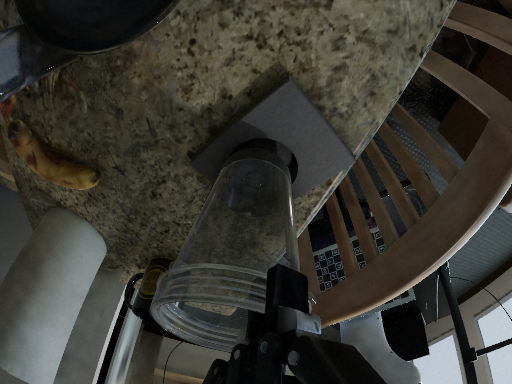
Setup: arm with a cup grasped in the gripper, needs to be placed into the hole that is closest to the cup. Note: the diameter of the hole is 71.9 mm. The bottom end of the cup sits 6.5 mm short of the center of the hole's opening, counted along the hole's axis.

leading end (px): (256,176)
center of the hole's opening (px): (262,169)
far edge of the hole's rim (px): (259,195)
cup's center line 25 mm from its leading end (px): (253,192)
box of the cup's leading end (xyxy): [223, 147, 289, 200]
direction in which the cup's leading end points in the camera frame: [0.11, -0.65, 0.75]
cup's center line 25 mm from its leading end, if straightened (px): (254,192)
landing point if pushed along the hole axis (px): (256,172)
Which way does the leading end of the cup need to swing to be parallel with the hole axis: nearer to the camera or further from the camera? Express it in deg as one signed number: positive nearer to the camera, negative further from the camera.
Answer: -1
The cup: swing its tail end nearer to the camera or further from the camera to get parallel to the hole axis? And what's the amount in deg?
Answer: 1° nearer
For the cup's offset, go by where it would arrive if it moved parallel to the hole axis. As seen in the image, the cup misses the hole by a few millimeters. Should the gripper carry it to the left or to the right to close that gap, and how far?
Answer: To the right, 5.5 mm
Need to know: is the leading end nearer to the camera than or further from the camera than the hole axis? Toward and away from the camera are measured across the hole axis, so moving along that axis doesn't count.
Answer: further
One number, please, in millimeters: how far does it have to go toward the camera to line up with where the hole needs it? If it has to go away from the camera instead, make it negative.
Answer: +4.7 mm
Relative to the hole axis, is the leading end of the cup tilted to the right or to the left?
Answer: right
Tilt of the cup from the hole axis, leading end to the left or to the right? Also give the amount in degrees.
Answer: 2° right
